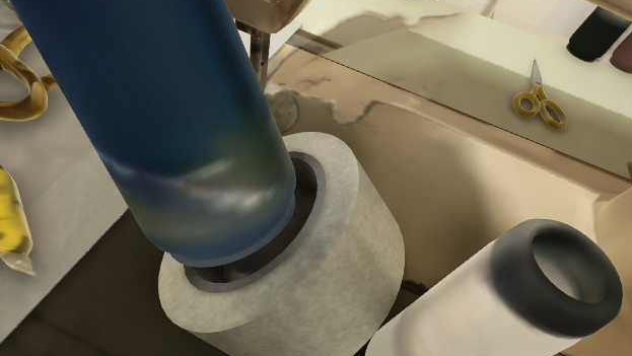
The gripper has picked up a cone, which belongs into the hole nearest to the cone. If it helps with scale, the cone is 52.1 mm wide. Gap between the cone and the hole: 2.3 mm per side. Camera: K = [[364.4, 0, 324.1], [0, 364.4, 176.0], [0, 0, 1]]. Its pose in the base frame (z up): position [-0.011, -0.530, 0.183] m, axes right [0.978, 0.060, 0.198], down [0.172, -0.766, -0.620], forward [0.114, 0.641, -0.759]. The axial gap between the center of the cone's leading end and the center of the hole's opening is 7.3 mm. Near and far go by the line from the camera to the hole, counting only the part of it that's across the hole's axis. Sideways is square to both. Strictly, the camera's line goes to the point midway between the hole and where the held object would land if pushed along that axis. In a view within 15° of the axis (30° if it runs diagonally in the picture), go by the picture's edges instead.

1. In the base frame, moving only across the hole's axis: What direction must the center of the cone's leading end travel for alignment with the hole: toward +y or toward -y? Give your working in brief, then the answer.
Move toward the bottom of the picture ≈ -5.5 mm, along [-0.56, -0.72, -0.40]
Move away from the viewer ≈ 3.8 mm, along [-0.51, 0.68, -0.52]
y: -5.5 × -0.72 + 3.8 × 0.68 = 6.5 mm
Final answer: +y

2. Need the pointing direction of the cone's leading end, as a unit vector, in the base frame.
[0.42, -0.26, -0.87]

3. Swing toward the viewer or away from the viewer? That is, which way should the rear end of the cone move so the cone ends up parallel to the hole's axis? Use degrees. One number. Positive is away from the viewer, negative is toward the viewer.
4

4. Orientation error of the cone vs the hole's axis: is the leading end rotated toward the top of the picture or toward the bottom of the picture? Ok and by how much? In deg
17 degrees down

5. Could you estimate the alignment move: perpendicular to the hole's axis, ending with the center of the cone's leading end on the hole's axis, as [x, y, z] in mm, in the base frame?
[1.2, 6.6, 0.2]

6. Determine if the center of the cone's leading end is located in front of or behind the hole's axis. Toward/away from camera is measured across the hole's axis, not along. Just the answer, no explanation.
In front

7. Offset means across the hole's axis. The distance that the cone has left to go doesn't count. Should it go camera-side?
No.

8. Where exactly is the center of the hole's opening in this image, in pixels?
[251, 213]

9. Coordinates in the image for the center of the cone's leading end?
[232, 216]

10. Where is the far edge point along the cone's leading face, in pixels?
[209, 192]

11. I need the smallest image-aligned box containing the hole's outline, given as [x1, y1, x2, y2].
[190, 157, 316, 283]

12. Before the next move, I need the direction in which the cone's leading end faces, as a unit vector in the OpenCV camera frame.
[0.23, 0.81, 0.54]

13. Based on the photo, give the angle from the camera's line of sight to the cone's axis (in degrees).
57

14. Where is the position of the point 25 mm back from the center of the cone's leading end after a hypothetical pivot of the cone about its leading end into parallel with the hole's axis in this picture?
[181, 169]

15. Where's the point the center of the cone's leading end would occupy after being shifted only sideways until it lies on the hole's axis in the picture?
[239, 201]

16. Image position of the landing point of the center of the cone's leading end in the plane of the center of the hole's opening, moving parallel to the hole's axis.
[244, 227]
